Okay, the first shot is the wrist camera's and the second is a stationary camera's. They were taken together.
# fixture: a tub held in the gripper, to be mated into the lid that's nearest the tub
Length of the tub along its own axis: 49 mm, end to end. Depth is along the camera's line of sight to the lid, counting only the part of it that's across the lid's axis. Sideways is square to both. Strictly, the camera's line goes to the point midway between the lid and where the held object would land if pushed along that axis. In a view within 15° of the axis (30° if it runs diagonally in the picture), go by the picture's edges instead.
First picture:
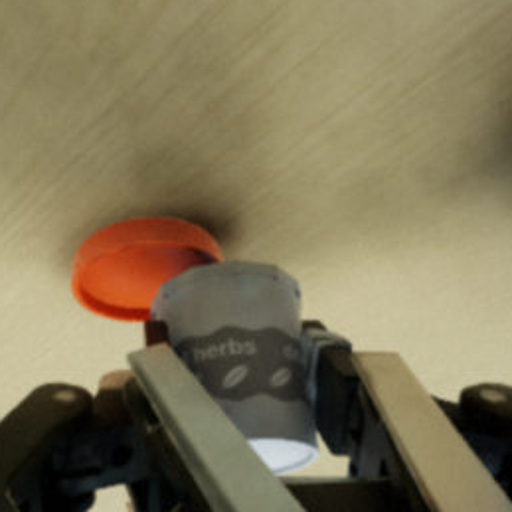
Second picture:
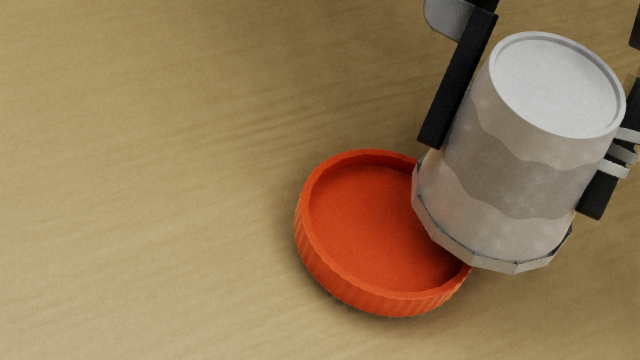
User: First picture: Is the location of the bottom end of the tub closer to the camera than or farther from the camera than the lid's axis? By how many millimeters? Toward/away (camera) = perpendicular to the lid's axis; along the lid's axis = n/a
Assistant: Closer, 6 mm

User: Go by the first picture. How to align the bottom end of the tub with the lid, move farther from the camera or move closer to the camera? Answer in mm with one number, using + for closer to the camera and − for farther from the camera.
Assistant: -6

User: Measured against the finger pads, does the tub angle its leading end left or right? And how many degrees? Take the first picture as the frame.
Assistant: Left, 1.1°

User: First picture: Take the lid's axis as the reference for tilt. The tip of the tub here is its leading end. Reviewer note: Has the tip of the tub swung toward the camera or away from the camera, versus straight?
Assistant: The tip has swung 1.6° away from the camera.

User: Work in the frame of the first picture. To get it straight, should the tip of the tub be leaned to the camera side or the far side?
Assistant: Lean it 1.6° to the camera side.
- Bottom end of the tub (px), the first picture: (224, 302)
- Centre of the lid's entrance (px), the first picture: (148, 286)
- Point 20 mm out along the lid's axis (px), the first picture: (152, 340)
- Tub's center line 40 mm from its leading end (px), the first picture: (242, 427)
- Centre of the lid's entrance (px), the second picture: (390, 221)
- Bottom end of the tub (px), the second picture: (488, 206)
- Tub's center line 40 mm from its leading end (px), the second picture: (544, 108)
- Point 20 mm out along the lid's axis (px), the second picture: (413, 176)
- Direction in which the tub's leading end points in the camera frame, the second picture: [-0.26, 0.63, 0.73]
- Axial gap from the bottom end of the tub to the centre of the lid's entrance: 12 mm
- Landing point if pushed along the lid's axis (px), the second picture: (473, 232)
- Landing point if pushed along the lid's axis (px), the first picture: (219, 269)

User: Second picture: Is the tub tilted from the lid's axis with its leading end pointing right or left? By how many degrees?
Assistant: Right, 1.0°

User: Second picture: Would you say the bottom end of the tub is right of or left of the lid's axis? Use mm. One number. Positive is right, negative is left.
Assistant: 21

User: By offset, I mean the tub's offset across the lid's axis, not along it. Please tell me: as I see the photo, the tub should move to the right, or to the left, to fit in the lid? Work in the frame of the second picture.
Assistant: To the left
